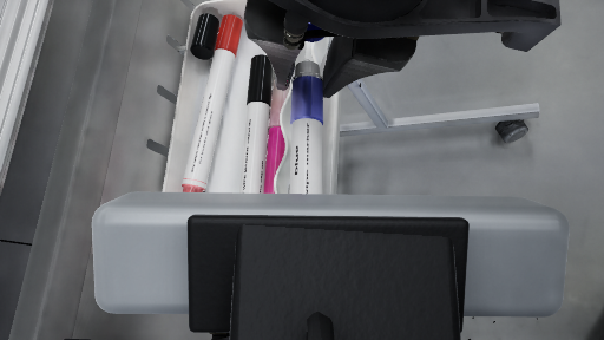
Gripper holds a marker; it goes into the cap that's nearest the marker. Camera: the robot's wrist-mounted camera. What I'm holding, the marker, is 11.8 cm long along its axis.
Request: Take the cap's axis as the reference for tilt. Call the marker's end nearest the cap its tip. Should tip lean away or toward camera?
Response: away
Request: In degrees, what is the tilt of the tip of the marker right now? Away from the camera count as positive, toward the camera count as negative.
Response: -7°
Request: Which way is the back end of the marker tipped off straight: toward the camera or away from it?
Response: The back end is tipped away from the camera.
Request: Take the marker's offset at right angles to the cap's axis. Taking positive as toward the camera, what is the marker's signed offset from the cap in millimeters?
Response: +3.1 mm
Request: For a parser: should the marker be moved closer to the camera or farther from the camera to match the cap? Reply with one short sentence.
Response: It should be moved farther from the camera.
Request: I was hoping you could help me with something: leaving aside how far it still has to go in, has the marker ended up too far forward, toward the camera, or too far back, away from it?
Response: forward
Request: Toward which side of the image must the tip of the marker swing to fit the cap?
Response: Right
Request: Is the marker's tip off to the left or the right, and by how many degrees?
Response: The left, 5°
